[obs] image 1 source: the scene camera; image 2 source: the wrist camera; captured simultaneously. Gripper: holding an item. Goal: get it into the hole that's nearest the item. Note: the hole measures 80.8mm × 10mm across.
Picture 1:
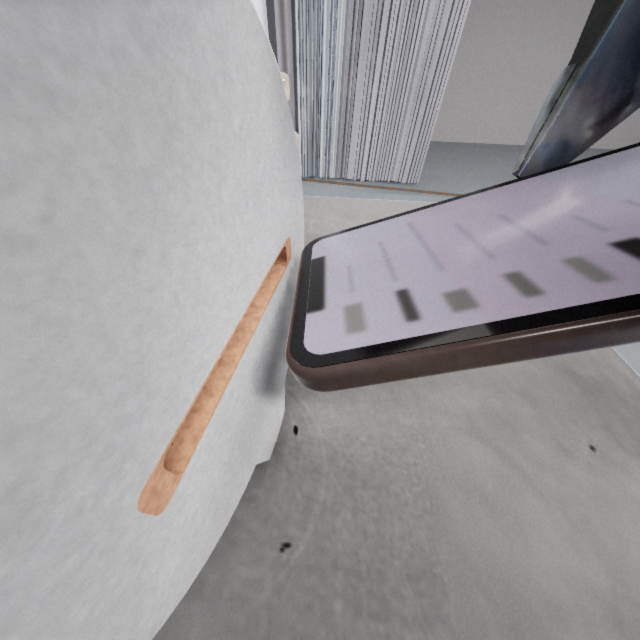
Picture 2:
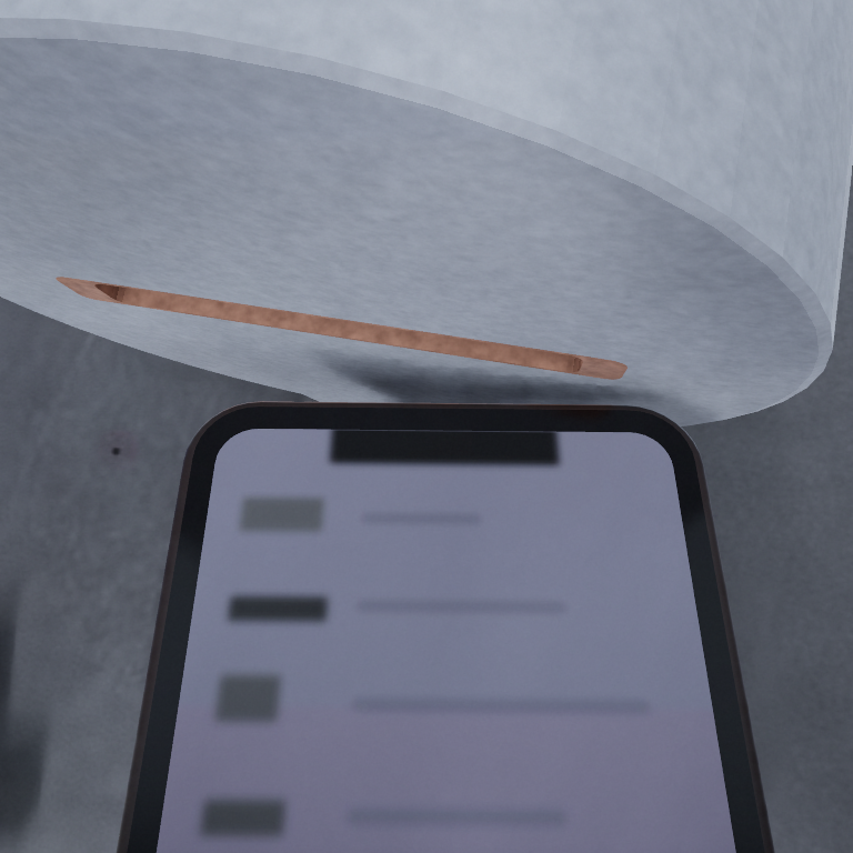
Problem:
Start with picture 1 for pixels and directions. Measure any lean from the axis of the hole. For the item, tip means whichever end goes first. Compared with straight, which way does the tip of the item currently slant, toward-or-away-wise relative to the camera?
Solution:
Away from the camera
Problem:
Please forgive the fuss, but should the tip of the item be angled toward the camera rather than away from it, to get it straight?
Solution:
Yes
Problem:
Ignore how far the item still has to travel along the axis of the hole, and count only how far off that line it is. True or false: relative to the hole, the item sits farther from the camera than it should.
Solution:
True
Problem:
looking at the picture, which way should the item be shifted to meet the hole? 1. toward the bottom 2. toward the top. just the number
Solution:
1
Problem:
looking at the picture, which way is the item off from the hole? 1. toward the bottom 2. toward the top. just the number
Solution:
2
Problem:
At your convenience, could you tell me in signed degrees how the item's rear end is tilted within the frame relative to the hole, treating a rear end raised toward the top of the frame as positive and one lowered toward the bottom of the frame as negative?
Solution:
+21.5°
